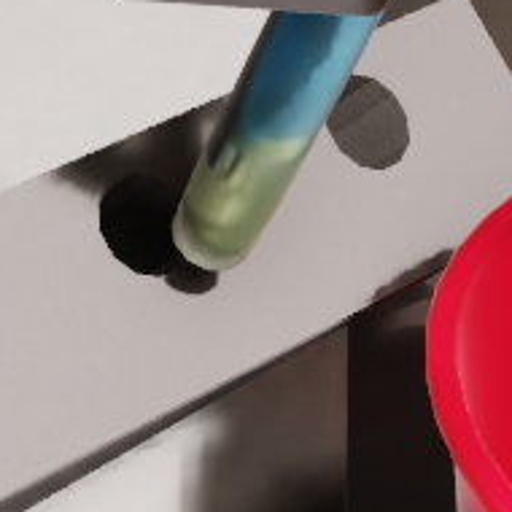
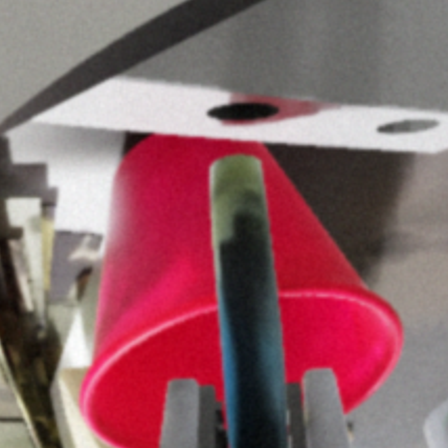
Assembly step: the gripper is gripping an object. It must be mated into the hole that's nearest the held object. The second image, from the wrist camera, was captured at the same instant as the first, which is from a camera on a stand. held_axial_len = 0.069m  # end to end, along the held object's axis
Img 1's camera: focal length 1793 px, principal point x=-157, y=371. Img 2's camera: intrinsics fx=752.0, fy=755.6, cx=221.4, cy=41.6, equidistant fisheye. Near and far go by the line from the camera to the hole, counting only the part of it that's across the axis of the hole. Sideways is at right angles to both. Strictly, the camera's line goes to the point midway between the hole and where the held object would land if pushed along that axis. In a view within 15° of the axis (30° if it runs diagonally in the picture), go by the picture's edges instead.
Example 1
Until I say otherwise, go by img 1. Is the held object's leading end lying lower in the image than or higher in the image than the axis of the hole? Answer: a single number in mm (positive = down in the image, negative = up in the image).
5.4
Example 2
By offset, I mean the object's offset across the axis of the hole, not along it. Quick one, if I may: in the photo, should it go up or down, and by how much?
Up, 5.4 mm
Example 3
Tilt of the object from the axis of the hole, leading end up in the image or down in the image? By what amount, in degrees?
17° down
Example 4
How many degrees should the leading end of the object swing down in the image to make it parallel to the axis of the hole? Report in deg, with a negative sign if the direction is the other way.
-17
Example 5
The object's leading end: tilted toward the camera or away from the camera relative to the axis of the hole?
Away
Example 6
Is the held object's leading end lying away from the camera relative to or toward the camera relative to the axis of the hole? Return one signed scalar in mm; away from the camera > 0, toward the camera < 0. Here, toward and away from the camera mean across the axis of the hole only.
0.2
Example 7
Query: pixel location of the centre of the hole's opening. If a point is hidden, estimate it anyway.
x=146, y=224
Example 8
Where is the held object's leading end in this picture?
x=210, y=236
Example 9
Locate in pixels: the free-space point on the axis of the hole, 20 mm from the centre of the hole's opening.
x=233, y=160
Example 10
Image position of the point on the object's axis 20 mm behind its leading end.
x=265, y=132
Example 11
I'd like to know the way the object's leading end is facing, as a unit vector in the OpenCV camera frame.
[-0.11, 0.48, 0.87]
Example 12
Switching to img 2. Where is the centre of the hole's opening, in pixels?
x=242, y=112
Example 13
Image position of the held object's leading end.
x=235, y=166
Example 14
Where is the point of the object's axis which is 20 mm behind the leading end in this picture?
x=245, y=273
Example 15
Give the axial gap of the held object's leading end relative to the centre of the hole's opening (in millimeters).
8.6
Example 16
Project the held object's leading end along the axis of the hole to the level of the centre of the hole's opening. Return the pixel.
x=234, y=119
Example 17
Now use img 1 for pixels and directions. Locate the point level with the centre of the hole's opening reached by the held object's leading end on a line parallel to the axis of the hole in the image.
x=174, y=260
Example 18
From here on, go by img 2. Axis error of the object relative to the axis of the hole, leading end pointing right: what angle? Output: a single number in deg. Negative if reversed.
-3
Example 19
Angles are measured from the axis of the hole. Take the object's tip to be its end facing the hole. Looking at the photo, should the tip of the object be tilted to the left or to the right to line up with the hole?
To the right.
